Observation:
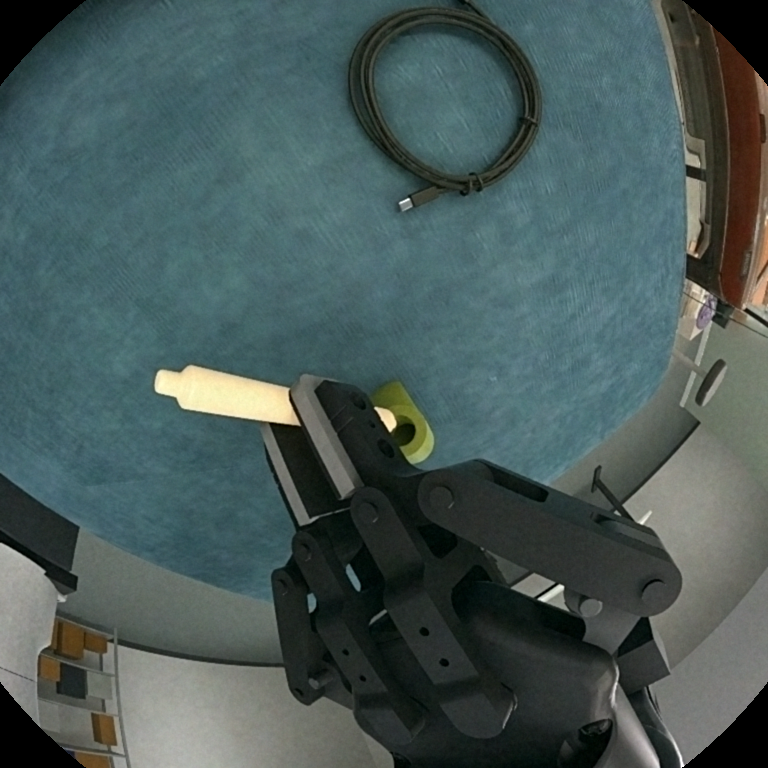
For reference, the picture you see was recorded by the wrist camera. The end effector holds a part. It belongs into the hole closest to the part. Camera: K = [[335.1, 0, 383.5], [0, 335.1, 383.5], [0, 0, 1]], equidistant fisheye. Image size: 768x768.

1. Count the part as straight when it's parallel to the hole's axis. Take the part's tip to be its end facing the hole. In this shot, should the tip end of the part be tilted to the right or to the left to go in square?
It should be tilted to the left.

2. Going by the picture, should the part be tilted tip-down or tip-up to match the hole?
tip-down

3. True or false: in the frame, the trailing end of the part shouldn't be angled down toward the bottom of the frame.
True
